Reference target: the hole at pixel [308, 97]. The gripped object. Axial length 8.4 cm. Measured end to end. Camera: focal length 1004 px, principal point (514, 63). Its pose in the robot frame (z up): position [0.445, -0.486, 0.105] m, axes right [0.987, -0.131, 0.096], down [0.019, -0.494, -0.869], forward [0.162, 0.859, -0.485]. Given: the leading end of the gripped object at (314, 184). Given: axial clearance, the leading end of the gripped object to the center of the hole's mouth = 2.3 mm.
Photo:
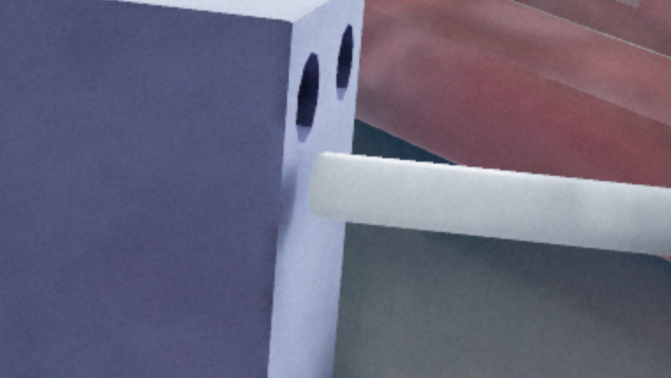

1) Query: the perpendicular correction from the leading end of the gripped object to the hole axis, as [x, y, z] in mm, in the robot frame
[1.3, 6.5, 5.4]

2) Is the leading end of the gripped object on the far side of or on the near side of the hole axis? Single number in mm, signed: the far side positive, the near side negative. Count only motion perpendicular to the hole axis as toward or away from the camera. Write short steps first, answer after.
Leading end at (314, 184), hole at (308, 97)
Gap along the axis ≈ 2.3 mm
Pushed straight in, it lands at (291, 181)
Its miss has a component of 5.3 px to the near side
Scale that way ≈ 2.23 px/mm
Offset = 5.3 / 2.23 = 2.4 mm
Answer: -2.4

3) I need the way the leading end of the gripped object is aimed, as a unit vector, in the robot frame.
[-0.98, 0.20, -0.02]

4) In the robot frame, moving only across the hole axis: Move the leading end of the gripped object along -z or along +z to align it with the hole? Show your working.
Move toward the bottom of the picture ≈ -8.2 mm, along [-0.11, -0.56, -0.82]
Move to the far side ≈ 2.4 mm, along [0.16, 0.80, -0.57]
z: -8.2 × -0.82 + 2.4 × -0.57 = 5.4 mm
Answer: +z

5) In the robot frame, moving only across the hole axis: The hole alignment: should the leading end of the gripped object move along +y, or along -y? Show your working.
Move toward the bottom of the picture ≈ -8.2 mm, along [-0.11, -0.56, -0.82]
Move to the far side ≈ 2.4 mm, along [0.16, 0.80, -0.57]
y: -8.2 × -0.56 + 2.4 × 0.8 = 6.5 mm
Answer: +y

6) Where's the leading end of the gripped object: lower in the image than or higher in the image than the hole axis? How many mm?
8.2 mm lower
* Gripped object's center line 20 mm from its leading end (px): (523, 206)
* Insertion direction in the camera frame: [-0.99, -0.12, 0.01]
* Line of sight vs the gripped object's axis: 78°
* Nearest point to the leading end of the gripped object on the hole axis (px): (331, 100)
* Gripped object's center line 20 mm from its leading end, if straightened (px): (522, 209)
